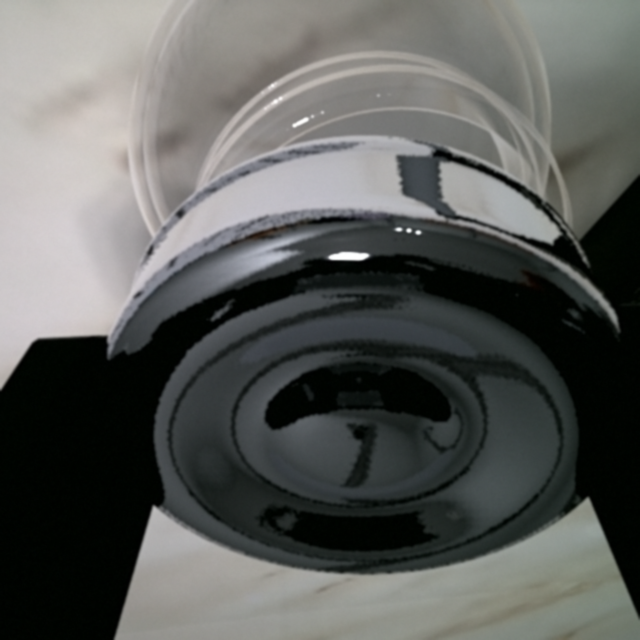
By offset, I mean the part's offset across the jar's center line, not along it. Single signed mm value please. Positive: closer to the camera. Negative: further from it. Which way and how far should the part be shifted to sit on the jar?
3.7
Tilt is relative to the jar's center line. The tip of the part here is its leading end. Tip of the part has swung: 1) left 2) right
2
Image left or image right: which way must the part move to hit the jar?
Image right
